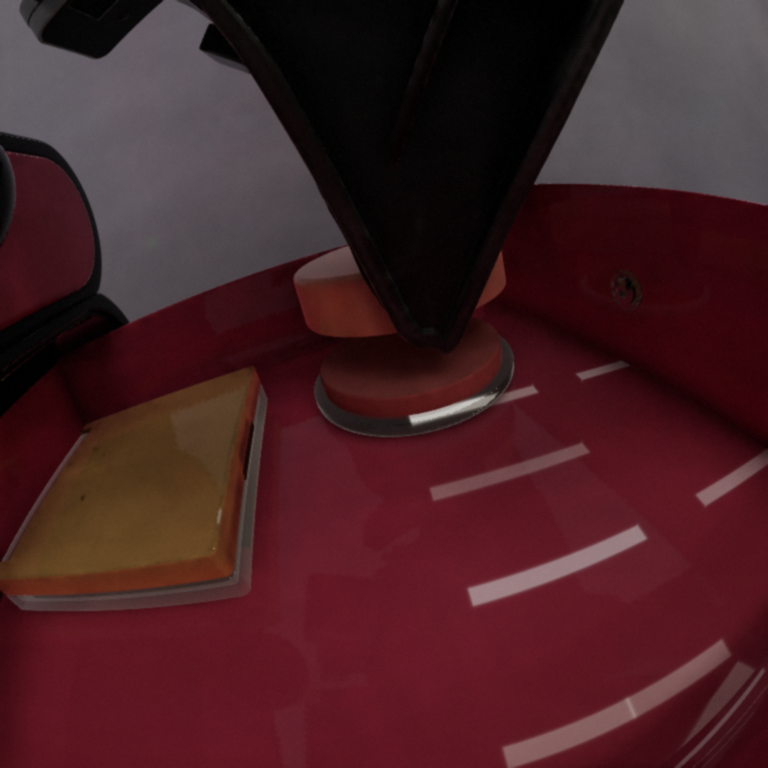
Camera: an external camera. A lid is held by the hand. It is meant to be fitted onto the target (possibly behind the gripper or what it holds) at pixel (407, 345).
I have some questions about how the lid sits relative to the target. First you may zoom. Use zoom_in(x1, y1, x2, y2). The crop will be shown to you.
zoom_in(210, 160, 550, 500)
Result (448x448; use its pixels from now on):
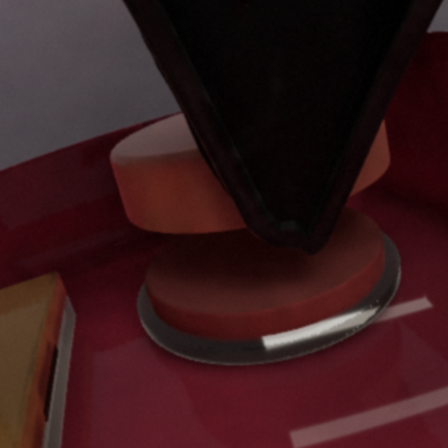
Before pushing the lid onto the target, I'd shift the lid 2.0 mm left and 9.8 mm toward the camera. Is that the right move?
Yes. It's already straight, so go ahead.
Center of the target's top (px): [260, 244]
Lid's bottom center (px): [255, 175]
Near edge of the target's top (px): [271, 307]
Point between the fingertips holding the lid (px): [224, 172]
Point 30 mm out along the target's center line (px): [227, 96]
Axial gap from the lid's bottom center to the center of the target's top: 11.5 mm
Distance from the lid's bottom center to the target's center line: 10.0 mm
